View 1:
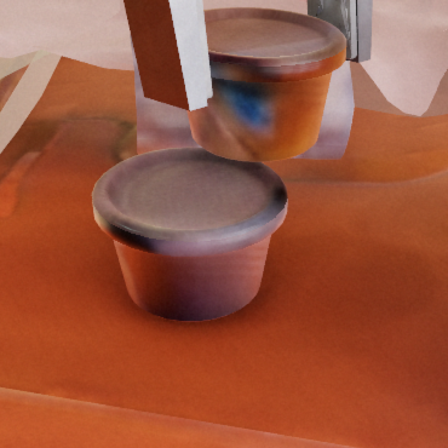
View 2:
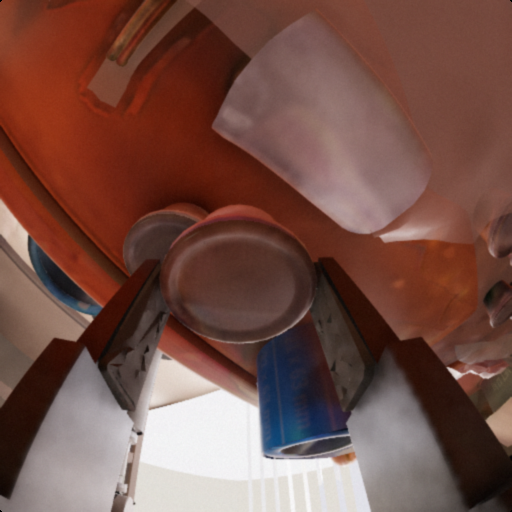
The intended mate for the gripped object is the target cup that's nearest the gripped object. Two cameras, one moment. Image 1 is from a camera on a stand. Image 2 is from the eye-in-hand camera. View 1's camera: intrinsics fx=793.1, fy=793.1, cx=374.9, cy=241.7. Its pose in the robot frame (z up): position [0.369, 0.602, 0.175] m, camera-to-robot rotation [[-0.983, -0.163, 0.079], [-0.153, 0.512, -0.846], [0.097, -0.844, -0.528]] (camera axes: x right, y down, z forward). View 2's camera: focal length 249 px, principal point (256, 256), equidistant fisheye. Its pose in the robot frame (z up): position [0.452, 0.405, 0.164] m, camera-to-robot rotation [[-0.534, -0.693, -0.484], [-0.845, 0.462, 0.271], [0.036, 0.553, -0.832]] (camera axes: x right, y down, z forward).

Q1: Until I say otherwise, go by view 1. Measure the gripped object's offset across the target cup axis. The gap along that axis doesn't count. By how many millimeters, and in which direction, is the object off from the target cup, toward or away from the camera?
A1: 23.2 mm away from the camera

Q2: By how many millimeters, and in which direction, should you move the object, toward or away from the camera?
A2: 23.2 mm toward the camera

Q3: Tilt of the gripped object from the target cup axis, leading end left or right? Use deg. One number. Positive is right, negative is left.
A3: 0.6

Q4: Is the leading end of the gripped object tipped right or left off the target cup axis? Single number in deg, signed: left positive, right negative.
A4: -0.6
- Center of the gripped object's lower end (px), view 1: (255, 136)
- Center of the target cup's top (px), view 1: (192, 186)
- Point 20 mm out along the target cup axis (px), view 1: (189, 99)
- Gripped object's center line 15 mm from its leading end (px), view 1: (255, 77)
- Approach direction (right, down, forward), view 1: [-0.10, 0.84, 0.53]
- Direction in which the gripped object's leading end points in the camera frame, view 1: [-0.08, 0.85, 0.52]
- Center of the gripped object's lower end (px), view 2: (239, 245)
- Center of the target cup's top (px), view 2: (171, 265)
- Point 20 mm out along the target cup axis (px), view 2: (157, 302)
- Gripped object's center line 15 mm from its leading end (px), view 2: (238, 271)
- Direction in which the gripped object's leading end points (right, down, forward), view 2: [-0.04, -0.54, 0.84]
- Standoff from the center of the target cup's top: 1.3 mm
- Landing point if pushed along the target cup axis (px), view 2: (239, 243)
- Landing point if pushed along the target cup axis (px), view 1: (255, 141)
